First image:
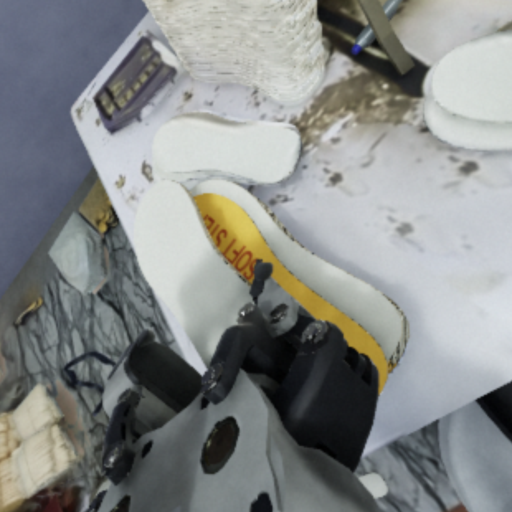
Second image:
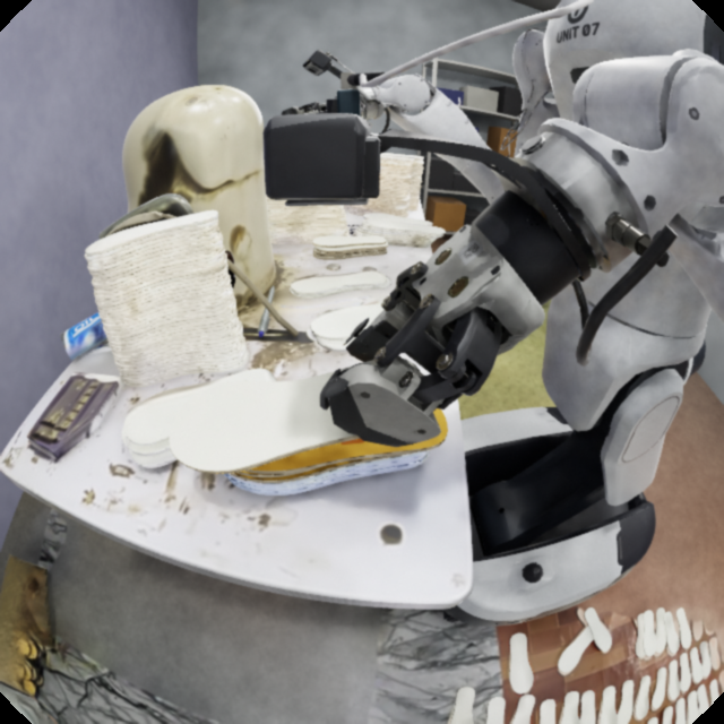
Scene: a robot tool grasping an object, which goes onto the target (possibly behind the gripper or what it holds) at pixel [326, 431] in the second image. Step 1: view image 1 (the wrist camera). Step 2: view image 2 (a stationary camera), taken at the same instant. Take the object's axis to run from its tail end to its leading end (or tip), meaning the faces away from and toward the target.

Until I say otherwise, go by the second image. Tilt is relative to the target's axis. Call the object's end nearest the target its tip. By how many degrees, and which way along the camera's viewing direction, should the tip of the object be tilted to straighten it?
8° toward the camera
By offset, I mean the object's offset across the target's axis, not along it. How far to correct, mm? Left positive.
-29.1 mm
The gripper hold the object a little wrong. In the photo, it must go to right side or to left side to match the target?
Right side
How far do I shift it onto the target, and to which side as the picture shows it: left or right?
29.1 mm to the right
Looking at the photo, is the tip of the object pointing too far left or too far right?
It's pointing too far right.
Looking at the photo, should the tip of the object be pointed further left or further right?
It should be pointed further left.
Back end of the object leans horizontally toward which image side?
Left
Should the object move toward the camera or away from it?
away
